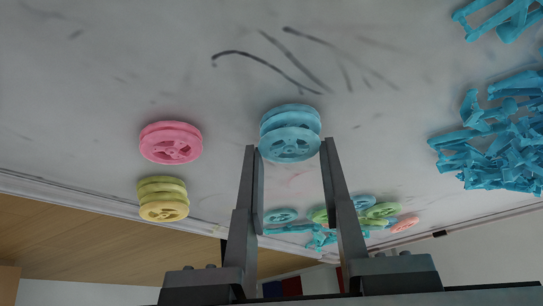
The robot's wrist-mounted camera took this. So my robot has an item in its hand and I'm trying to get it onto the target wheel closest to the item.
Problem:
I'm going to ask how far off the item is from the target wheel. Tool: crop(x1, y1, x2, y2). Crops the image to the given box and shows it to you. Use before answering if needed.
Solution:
crop(230, 80, 340, 190)
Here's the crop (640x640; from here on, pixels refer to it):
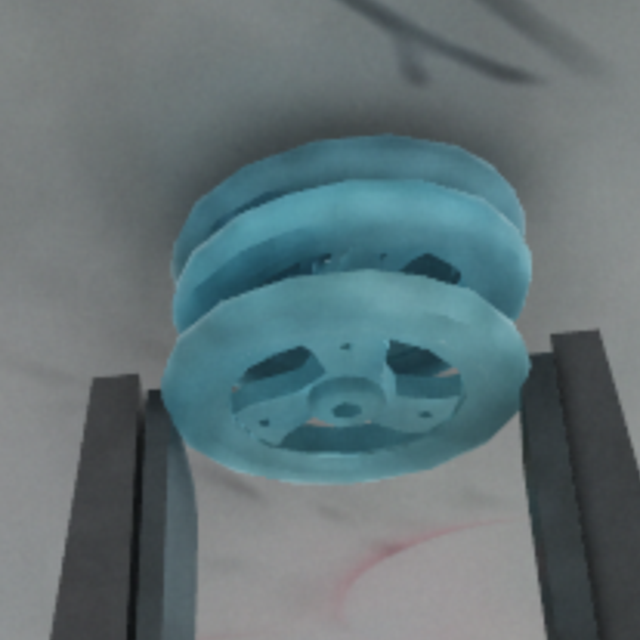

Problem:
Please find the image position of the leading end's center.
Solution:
(343, 358)

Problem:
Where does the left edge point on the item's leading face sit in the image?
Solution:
(165, 376)

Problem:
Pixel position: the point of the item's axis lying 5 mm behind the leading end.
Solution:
(347, 410)

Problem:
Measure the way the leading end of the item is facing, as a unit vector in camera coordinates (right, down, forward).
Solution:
[-0.04, -0.87, 0.49]

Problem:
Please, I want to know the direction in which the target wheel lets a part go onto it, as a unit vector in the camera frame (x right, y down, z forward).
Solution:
[-0.11, -0.88, 0.47]

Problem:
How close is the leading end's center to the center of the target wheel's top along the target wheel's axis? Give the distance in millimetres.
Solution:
3.1 mm

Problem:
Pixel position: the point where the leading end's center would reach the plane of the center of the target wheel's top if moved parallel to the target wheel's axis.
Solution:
(338, 326)

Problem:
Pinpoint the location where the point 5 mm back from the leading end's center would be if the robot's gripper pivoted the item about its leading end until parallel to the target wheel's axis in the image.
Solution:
(351, 410)

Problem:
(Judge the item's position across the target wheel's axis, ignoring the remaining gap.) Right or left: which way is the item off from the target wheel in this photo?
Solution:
It's off to the left.

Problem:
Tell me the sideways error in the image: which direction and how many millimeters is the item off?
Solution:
Left, 1.5 mm

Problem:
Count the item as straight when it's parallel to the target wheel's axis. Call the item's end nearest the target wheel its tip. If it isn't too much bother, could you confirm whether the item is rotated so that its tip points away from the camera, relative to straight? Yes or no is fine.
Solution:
Yes

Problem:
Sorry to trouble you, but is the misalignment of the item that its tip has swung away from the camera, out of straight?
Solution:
Yes

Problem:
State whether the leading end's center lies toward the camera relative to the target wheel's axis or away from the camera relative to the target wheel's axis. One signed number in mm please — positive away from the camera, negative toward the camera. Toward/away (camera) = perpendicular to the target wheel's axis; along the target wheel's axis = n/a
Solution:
0.5
